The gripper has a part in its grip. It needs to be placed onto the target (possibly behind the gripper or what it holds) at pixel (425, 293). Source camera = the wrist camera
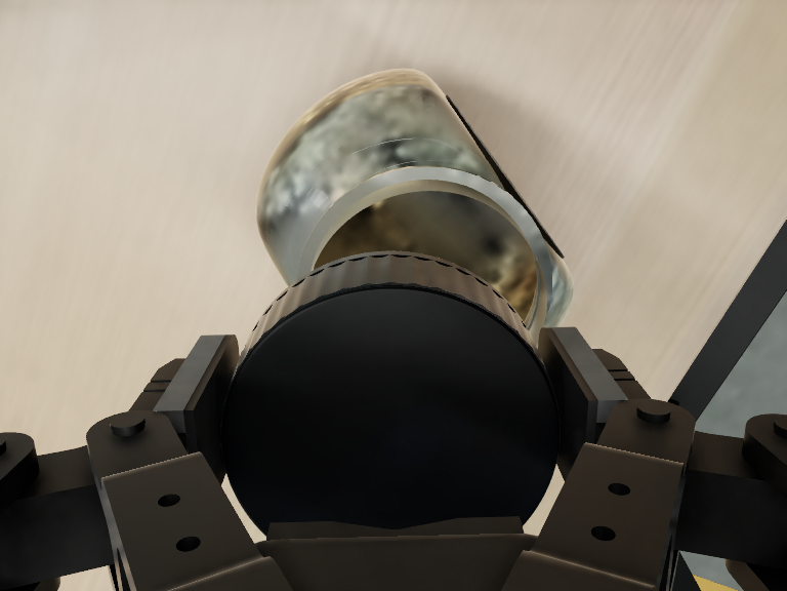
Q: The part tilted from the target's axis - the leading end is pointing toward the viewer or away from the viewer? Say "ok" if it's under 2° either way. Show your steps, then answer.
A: If it were straight, the part would be seen about 31° from end-on
It's seen about 27° from end-on
Its back end leans 31 - 27 = 4° toward the viewer, so its leading end points away from the viewer
Answer: away

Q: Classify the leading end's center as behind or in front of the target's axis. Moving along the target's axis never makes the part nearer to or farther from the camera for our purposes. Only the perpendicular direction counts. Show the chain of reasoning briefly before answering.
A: Leading end at (390,396), target at (425,293)
Gap along the axis ≈ 29.8 mm
Pushed straight on, it lands at (387,335)
Its miss has a component of 37.7 px away from the viewer
Scale that way ≈ 3.71 px/mm
Offset = 37.7 / 3.71 = 10.2 mm
Answer: behind

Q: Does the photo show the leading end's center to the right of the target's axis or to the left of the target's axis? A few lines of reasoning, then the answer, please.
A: Leading end at (390,396), target at (425,293)
Gap along the axis ≈ 29.8 mm
Pushed straight on, it lands at (387,335)
Its miss has a component of 41.7 px to the left
Scale that way ≈ 4.07 px/mm
Offset = 41.7 / 4.07 = 10.2 mm
Answer: left
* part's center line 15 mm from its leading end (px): (391,432)
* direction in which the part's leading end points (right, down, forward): [-0.02, -0.32, 0.95]
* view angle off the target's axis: 23°
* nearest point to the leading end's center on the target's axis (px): (434,349)
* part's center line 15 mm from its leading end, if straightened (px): (391,437)
